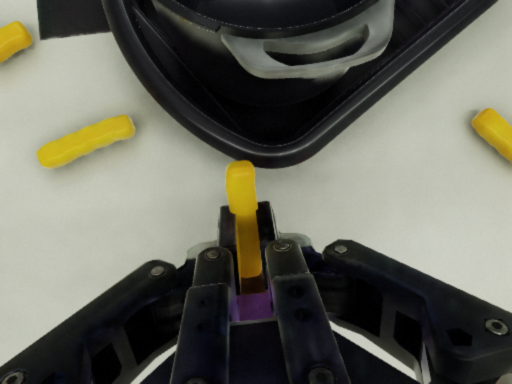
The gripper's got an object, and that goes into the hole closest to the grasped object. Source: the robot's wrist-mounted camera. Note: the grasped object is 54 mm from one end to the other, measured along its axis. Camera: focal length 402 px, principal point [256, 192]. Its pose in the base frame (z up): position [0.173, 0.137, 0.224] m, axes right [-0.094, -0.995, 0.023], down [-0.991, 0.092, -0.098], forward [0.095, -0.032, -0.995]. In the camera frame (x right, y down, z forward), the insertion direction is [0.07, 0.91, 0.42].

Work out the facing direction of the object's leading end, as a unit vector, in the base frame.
[-0.86, 0.00, -0.50]

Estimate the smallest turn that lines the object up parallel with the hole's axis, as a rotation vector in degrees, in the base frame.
[0, 0, 0]

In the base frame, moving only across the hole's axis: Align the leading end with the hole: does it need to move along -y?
yes

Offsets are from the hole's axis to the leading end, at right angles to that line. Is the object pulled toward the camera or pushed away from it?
pushed

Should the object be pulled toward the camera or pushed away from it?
pulled

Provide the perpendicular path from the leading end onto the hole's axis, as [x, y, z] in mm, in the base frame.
[-2.2, -1.7, 3.8]

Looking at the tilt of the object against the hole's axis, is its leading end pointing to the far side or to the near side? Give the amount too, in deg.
0°
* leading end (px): [249, 272]
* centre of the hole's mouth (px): [254, 283]
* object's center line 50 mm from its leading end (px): [239, 172]
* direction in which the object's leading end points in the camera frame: [0.07, 0.91, 0.42]
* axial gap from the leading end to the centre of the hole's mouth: 3 mm
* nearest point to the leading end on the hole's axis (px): [254, 278]
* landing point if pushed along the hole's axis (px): [250, 277]
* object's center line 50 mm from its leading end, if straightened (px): [240, 172]
